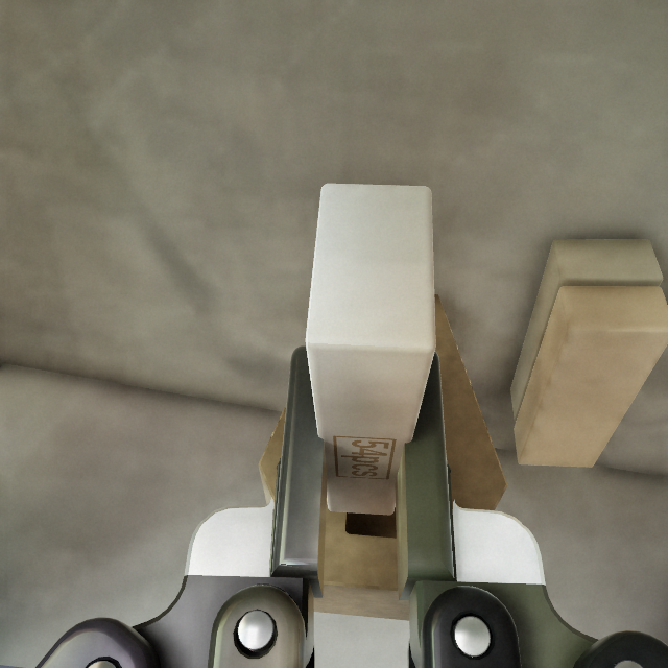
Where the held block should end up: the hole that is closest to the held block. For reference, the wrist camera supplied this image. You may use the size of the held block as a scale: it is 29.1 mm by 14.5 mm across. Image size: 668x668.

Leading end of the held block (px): (363, 450)
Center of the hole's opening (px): (382, 473)
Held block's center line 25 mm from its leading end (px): (365, 407)
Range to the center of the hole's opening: 14.4 cm
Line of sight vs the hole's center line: 24.6 deg
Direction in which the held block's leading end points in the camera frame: [0.03, 0.50, 0.86]
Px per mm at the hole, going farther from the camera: 3.9
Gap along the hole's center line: 8.2 mm
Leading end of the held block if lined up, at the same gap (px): (384, 458)
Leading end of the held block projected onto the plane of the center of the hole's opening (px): (361, 465)

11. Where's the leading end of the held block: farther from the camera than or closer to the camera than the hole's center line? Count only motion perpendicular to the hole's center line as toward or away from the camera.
Farther

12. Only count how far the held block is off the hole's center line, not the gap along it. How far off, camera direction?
1.2 mm too far from the camera.

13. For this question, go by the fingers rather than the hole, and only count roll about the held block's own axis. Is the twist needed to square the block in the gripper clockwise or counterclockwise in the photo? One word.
counterclockwise

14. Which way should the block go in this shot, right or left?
It should go right.

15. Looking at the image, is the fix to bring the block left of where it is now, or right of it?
The fix is to bring it right.

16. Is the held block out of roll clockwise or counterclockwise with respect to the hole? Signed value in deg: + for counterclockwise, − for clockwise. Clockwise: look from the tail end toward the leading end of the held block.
1.2

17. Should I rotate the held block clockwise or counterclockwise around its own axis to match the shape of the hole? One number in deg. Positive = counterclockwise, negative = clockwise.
-1.2

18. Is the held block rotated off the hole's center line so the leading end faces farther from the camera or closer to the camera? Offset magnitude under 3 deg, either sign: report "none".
Farther

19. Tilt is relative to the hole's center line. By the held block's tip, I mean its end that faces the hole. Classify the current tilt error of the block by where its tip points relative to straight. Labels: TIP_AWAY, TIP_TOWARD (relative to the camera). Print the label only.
TIP_AWAY

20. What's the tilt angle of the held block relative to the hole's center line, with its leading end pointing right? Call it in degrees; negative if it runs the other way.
0.7
